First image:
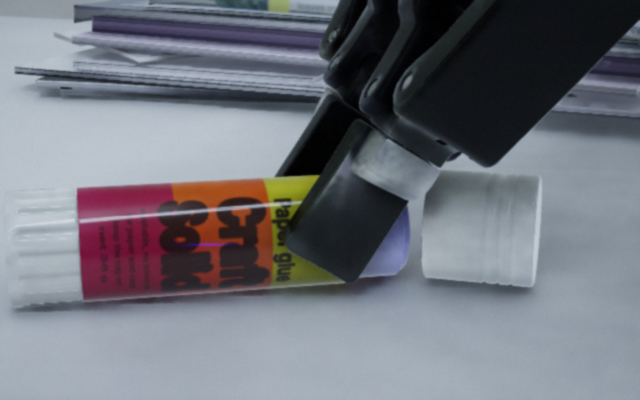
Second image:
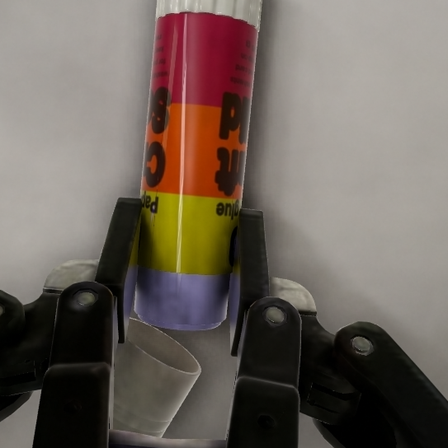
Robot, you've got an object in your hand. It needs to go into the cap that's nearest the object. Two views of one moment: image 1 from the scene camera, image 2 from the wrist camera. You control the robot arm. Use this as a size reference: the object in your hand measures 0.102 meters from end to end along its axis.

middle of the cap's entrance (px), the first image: (429, 223)
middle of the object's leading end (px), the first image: (398, 224)
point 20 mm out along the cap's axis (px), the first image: (356, 217)
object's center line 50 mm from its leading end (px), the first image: (213, 236)
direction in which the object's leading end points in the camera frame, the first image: [0.98, -0.06, 0.20]
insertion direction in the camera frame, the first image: [0.97, 0.07, -0.23]
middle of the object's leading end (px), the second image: (179, 319)
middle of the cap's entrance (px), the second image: (158, 344)
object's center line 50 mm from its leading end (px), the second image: (195, 148)
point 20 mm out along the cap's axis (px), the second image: (195, 285)
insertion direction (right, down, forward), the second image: [-0.52, 0.85, 0.02]
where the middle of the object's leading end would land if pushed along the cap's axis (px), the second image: (163, 345)
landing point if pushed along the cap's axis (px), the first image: (430, 227)

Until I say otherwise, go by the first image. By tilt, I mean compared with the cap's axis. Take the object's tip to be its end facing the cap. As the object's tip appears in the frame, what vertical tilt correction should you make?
Tip tilted down

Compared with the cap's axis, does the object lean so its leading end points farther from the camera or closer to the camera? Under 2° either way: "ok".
farther

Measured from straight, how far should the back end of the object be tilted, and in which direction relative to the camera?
25°, away from the camera

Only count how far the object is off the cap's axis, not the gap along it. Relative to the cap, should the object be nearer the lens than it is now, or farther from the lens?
Nearer

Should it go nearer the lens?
Yes

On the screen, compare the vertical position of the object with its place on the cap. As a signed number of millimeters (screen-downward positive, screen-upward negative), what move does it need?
-1.0 mm

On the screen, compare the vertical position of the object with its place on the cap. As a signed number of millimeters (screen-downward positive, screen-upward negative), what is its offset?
+1.0 mm
